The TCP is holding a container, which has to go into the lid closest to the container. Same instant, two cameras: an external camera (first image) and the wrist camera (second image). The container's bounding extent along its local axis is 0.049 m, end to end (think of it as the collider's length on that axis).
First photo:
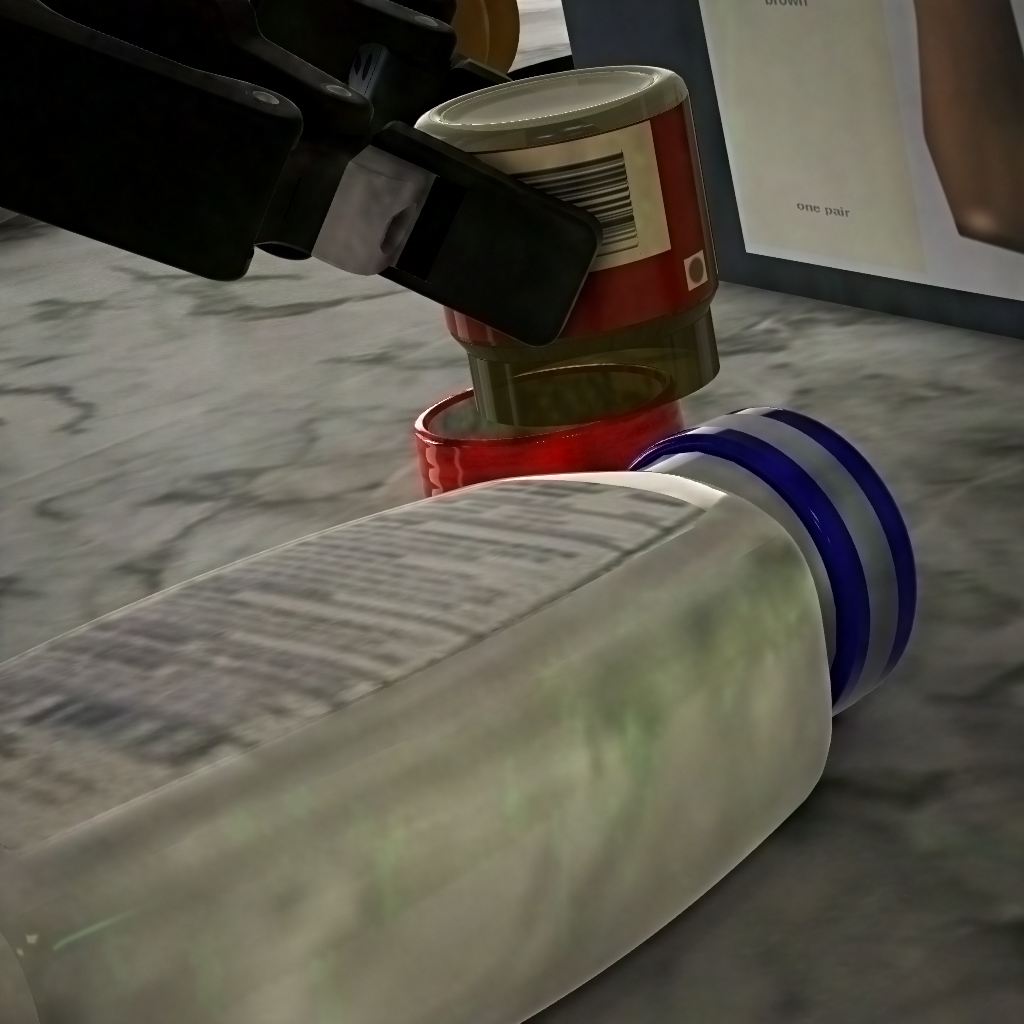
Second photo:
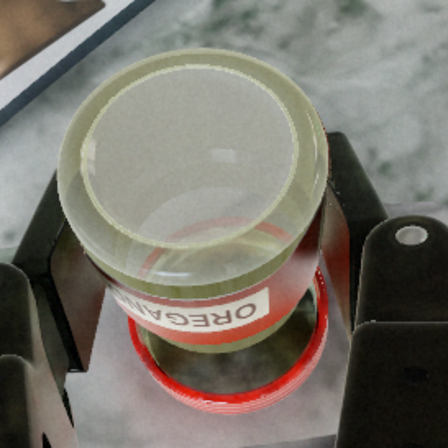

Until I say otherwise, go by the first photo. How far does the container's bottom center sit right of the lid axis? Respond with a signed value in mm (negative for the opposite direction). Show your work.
Bottom at (598, 386), lid at (544, 401)
Gap along the axis ≈ 1.0 mm
Pushed straight in, it lands at (599, 392)
Its miss has a component of 55.8 px right
Scale that way ≈ 6.13 px/mm
Offset = 55.8 / 6.13 = 9.1 mm
Answer: 9.1
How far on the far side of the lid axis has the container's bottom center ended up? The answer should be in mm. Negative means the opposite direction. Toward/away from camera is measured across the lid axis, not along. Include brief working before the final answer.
The first photo: bottom at (598, 386), lid at (544, 401)
The second photo: bottom at (215, 265), lid at (226, 304)
Let g be the gap along the axis, d the offset away from the first photo's camera, and s the offset to the right in the first photo
s ≈ 9.1 mm
In the first photo it looks 0.8 mm out along the axis: 0.97 g + 0.25 d = 0.8
In the second photo it looks 0.2 mm across the axis (right is positive): -1.0 d - 0.06 s = 0.2
Solving: g = 1.0 mm, d = -0.7 mm
Answer: -0.7
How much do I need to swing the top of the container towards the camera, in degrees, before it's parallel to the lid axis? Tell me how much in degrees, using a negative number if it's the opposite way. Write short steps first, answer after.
If it were straight, the container would be seen about 76° from end-on
It's seen about 75° from end-on
Its top leans 76 - 75 = 1° towards the camera, so its bottom points away from the camera
Answer: -1
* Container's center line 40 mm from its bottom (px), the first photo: (554, 147)
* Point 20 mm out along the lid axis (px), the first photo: (522, 283)
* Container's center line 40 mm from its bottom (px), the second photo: (193, 174)
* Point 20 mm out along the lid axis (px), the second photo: (215, 270)
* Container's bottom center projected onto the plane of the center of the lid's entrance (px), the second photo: (216, 267)
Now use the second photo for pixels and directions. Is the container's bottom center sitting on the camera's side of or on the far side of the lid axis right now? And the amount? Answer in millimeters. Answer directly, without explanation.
Far side, 9.1 mm
